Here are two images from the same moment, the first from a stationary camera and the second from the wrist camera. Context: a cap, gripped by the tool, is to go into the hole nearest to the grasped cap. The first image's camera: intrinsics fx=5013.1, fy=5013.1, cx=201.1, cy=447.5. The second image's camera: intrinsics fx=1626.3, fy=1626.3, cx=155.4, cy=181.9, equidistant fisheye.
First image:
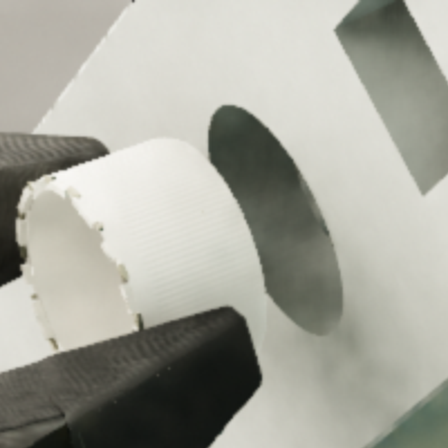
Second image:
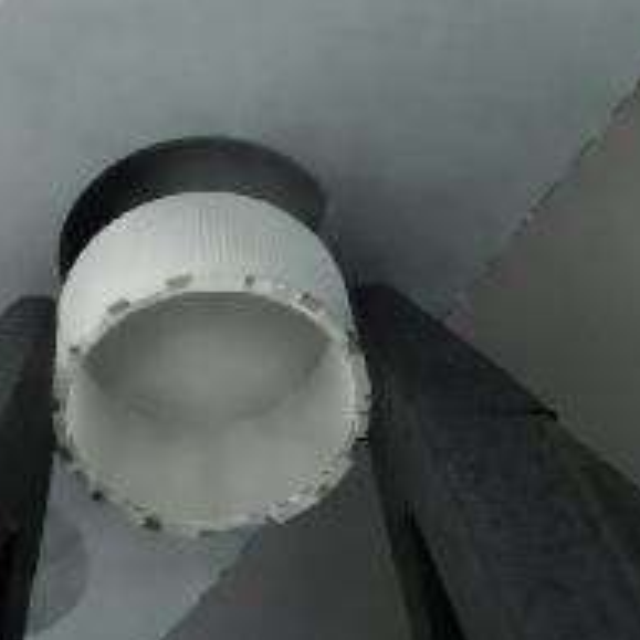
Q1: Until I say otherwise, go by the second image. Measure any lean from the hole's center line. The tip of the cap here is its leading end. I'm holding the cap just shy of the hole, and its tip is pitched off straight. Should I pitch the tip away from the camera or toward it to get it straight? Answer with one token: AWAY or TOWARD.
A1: TOWARD
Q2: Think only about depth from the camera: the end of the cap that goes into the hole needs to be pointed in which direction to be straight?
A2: Toward the camera
